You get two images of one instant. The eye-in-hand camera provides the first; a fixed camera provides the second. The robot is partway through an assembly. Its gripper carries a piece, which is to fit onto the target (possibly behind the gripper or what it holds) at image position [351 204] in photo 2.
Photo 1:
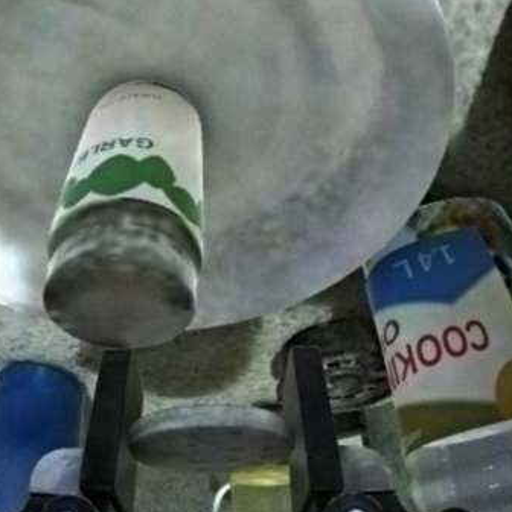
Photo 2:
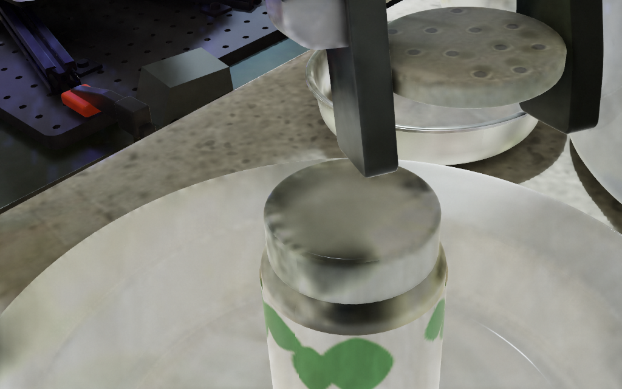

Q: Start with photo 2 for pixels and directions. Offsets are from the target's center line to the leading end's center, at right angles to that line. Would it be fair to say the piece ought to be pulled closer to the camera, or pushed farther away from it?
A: pulled
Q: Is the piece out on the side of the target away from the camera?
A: Yes
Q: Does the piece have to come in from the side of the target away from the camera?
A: Yes
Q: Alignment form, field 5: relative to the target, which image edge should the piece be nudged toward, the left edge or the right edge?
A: Left edge
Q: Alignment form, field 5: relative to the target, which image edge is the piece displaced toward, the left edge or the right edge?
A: Right edge
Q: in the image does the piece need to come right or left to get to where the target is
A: left
